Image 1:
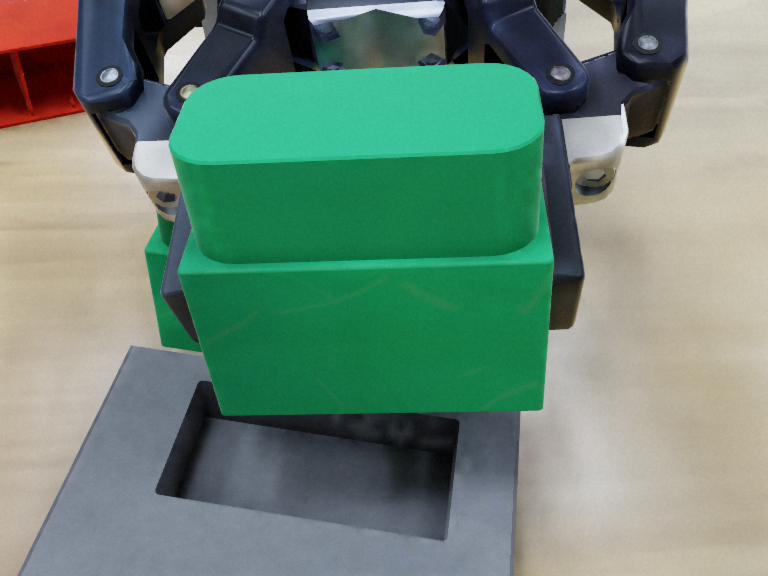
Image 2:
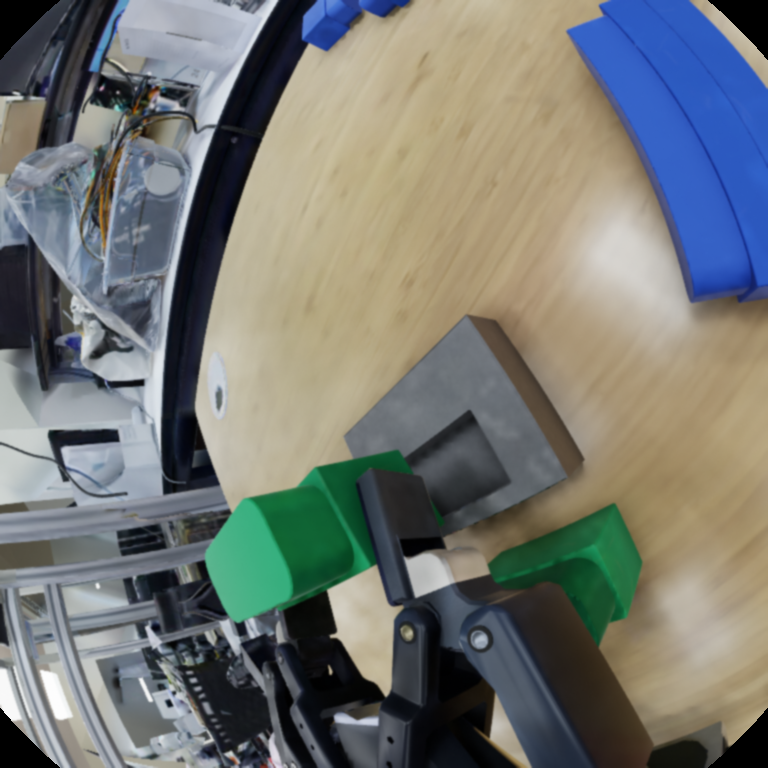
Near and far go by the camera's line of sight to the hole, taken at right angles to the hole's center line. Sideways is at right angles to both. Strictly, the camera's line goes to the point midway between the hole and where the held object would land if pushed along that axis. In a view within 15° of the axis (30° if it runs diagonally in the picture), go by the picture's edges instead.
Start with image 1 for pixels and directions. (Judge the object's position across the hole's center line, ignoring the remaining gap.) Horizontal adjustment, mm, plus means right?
-14.1 mm
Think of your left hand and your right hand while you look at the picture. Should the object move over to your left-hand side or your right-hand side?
It should move over to the left-hand side.
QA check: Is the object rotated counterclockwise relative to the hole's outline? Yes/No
Yes
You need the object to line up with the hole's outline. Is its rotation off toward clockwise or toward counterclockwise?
It's off toward counterclockwise.
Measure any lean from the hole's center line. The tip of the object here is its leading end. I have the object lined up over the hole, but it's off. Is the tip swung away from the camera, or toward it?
Toward the camera.
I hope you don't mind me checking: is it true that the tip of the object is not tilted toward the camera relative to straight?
No
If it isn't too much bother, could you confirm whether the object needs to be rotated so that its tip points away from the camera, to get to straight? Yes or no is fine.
Yes
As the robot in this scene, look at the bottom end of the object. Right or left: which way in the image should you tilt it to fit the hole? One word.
left
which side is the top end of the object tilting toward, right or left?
left
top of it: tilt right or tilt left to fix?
right
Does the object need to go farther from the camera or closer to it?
Closer to the camera, by 2.8 mm.
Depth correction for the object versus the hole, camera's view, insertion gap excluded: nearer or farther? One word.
nearer
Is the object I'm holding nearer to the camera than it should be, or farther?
It's farther than it should be.
